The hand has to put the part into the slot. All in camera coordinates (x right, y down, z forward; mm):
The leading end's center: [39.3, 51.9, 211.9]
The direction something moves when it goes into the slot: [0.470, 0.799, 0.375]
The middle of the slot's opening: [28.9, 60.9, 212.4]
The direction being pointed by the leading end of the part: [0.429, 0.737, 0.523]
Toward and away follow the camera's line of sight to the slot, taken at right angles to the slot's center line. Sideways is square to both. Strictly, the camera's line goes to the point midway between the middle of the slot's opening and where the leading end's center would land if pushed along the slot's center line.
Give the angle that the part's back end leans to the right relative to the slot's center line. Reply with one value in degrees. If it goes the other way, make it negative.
0
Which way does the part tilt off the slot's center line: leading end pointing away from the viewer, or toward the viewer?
away
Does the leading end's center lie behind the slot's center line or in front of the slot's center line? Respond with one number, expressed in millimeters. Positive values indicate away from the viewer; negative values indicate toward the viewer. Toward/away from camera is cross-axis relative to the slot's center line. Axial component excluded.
0.5
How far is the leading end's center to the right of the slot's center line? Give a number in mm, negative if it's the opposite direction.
13.5
